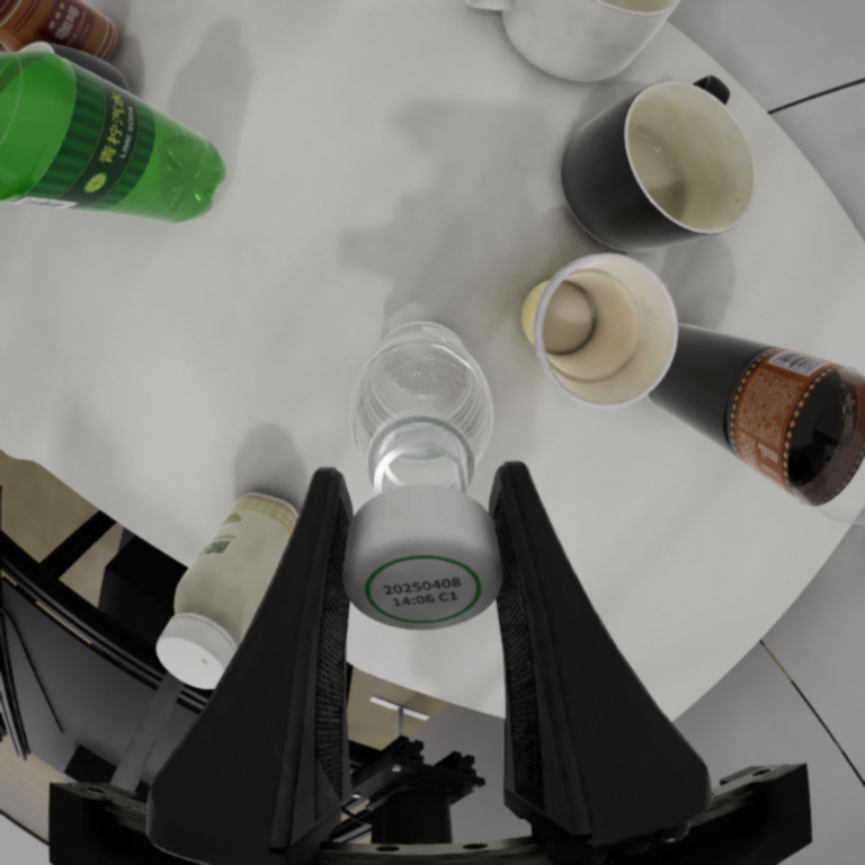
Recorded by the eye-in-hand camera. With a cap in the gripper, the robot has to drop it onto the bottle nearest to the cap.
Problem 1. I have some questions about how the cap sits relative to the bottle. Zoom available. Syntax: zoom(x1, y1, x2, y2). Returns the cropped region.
zoom(260, 410, 510, 660)
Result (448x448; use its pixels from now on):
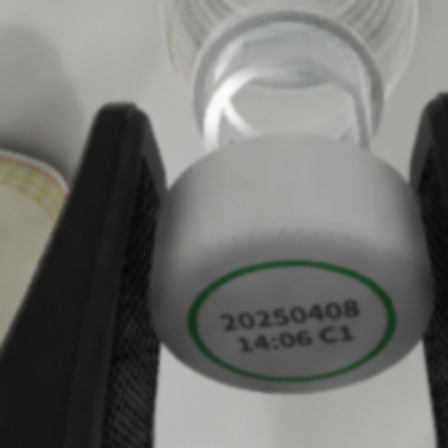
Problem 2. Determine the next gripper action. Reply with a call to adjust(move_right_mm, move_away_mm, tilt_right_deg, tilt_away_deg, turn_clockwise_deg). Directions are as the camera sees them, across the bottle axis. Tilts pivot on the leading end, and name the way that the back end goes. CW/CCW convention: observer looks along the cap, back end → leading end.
adjust(-0.1, 0.5, -1, -14, 0)
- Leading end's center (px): (289, 231)
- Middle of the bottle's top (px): (288, 136)
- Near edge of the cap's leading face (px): (289, 130)
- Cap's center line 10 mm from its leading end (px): (291, 296)
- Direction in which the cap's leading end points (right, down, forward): [-0.04, -0.55, 0.83]
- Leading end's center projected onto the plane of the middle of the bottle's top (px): (289, 133)
